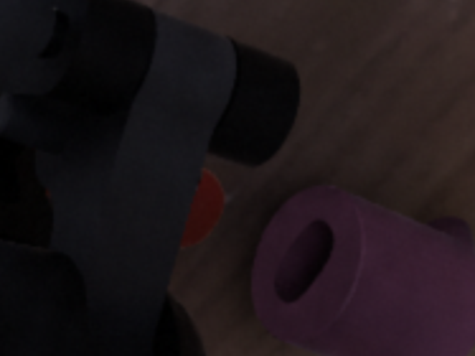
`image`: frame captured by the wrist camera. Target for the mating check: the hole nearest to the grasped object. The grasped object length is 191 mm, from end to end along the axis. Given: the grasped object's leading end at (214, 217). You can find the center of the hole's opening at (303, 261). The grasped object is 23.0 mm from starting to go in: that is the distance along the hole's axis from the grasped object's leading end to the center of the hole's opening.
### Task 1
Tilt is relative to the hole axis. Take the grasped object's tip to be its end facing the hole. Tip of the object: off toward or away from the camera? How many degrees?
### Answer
Toward, 4°
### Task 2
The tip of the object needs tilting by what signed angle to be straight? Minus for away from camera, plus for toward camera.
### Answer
-4°
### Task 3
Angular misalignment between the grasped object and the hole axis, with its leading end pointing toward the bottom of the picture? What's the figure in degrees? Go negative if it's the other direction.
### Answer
-1
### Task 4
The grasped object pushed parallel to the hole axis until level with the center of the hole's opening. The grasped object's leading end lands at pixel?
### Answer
(305, 253)
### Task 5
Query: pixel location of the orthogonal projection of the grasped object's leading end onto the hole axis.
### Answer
(212, 225)
